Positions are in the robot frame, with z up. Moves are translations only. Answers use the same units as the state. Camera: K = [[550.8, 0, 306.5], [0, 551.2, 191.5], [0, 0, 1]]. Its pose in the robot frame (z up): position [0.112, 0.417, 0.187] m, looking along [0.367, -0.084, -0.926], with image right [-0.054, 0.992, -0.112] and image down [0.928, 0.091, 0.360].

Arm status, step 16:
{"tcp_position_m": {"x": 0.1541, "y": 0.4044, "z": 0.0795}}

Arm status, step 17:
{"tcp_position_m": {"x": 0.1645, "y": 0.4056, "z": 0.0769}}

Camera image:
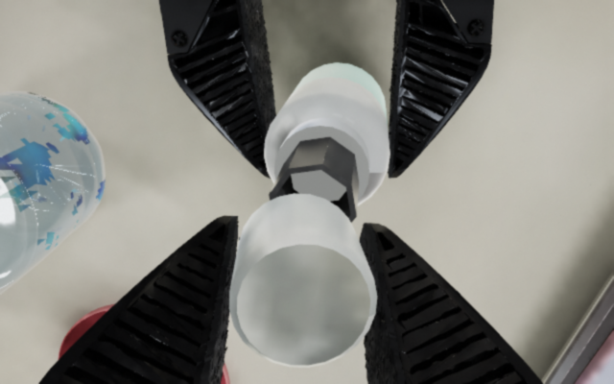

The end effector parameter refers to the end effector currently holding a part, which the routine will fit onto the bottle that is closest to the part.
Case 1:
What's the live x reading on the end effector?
0.1645 m

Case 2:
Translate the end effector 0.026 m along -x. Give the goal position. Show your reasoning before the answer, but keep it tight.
Now at {"x": 0.1645, "y": 0.4056, "z": 0.0769}
Move by {"x": -0.0260, "y": 0.0000, "z": 0.0000}
x: 0.1645 - 0.0260 = 0.1385
y: 0.4056 + 0.0000 = 0.4056
z: 0.0769 + 0.0000 = 0.0769
Answer: {"x": 0.1385, "y": 0.4056, "z": 0.0769}

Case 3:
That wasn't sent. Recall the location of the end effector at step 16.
{"x": 0.1541, "y": 0.4044, "z": 0.0795}

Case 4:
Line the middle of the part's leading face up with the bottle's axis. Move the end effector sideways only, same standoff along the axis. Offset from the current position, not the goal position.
{"x": -0.0061, "y": 0.0015, "z": 0.0000}
